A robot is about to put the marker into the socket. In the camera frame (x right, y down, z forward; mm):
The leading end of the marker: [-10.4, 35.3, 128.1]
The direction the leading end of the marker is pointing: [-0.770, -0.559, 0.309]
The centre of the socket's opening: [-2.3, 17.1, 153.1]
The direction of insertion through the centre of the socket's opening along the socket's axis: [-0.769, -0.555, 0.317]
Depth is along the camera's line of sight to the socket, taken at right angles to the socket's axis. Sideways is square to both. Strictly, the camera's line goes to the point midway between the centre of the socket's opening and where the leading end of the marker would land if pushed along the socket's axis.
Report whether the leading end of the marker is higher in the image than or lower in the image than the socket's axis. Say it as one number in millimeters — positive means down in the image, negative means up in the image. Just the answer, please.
+23
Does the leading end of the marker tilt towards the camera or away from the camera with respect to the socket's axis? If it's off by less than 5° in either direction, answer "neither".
neither
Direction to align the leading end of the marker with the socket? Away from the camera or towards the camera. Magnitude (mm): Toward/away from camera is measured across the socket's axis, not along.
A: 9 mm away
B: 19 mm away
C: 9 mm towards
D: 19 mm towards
B
